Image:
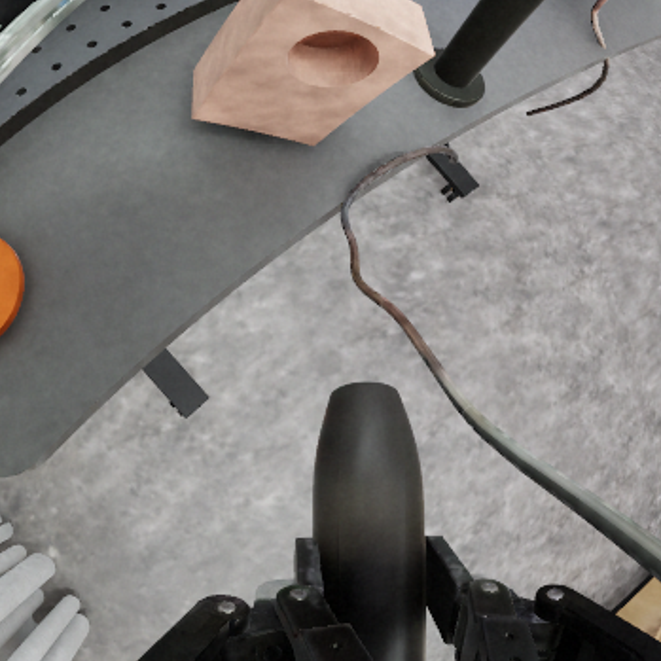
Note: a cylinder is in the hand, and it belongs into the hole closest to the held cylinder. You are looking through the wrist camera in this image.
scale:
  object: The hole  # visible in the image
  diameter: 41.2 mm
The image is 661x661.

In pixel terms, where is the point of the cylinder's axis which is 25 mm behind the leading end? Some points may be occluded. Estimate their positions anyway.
(366, 458)
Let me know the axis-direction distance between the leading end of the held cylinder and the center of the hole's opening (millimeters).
153
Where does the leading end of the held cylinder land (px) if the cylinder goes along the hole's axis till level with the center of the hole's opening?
(334, 62)
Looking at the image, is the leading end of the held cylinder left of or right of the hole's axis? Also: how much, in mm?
1 mm right
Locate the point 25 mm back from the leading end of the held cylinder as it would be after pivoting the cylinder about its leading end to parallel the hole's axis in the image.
(367, 459)
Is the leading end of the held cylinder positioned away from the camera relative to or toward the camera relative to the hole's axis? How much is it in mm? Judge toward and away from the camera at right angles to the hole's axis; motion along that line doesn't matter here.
2 mm away
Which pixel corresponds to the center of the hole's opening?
(332, 60)
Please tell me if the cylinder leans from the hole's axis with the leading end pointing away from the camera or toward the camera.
away
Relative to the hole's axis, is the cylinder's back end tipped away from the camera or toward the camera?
toward
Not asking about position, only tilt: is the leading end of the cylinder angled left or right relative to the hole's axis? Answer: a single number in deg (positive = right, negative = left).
1
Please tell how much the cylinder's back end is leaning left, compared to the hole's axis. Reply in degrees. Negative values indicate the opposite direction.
1
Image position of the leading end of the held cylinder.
(364, 391)
